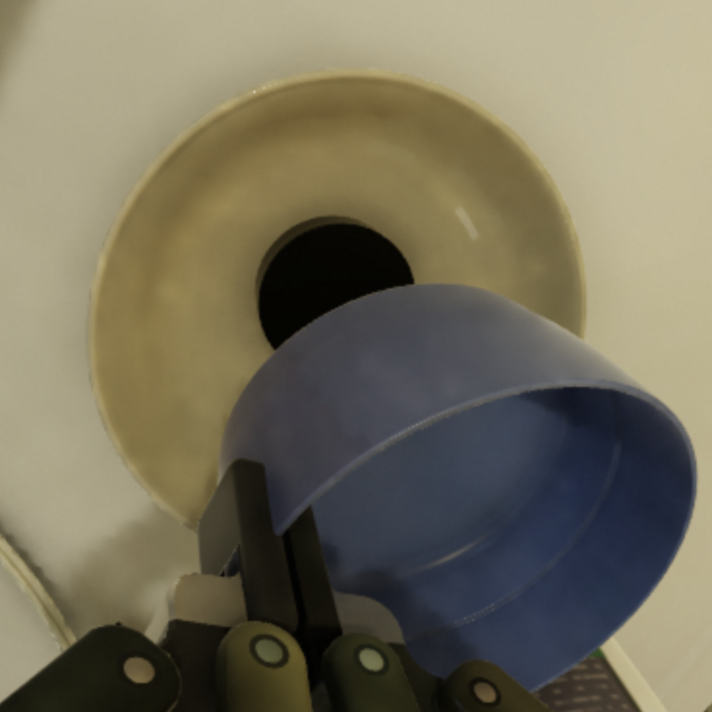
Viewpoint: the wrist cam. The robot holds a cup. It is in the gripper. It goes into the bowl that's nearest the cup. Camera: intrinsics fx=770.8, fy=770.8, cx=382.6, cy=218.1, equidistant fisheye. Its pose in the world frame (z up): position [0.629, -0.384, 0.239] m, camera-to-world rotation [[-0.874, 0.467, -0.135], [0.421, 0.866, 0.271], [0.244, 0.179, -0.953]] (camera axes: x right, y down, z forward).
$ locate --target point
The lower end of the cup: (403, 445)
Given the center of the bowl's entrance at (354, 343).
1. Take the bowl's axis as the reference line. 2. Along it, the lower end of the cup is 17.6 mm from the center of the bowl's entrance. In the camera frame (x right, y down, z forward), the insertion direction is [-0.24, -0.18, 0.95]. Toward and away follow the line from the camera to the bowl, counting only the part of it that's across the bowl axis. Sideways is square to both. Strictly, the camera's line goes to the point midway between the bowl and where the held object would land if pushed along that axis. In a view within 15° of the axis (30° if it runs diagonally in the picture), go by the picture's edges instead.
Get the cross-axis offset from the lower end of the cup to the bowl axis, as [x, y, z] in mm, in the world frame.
[-1.9, -23.9, 0.0]

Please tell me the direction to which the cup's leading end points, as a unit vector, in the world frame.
[0.00, -0.21, -0.98]

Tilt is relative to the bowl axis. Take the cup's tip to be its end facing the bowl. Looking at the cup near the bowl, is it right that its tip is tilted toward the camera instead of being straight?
Yes

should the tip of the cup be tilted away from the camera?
yes

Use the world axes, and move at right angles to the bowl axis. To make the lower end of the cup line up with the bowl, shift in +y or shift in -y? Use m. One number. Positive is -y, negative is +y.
0.024

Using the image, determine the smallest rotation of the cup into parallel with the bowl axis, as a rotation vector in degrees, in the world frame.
[12, 0, 0]

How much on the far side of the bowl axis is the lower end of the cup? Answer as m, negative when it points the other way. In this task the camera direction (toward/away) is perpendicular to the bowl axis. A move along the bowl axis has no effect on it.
0.024

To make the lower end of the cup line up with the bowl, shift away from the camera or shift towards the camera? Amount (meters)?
Towards, 0.024 m
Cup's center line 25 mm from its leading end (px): (441, 508)
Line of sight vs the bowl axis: 23.1°
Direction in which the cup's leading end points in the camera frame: [-0.33, -0.35, 0.88]
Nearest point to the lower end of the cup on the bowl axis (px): (369, 368)
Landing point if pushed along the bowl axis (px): (385, 417)
